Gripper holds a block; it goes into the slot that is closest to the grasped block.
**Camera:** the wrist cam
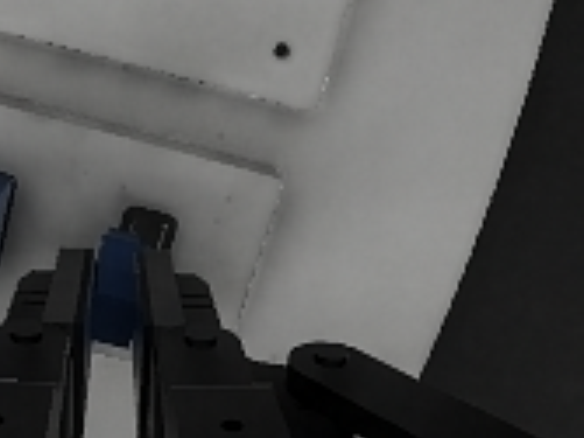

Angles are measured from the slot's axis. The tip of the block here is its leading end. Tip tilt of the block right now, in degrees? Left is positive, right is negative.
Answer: +4°

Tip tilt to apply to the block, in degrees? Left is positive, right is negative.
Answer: -4°

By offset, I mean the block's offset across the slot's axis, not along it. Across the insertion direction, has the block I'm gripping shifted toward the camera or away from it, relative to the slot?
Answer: It has shifted away from the camera.

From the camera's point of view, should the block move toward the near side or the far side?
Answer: Toward the near side.

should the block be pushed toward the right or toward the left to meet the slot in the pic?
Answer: toward the right

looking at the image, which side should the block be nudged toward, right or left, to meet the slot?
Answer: right

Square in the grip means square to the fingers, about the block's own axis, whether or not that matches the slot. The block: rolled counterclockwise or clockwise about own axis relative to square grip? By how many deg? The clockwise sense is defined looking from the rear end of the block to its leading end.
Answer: Clockwise, 14°

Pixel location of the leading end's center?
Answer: (113, 268)

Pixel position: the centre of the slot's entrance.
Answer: (139, 260)

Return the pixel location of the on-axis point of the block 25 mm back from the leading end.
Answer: (112, 318)

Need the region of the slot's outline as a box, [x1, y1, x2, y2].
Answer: [111, 215, 167, 304]

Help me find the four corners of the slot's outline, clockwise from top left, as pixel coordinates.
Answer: (133, 215), (167, 224), (144, 304), (111, 295)

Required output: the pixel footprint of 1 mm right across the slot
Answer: 4.6

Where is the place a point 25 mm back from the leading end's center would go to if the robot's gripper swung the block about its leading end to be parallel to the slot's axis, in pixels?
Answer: (101, 318)

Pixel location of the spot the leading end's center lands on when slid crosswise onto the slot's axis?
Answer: (138, 265)

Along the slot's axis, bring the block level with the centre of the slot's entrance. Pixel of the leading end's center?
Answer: (114, 263)
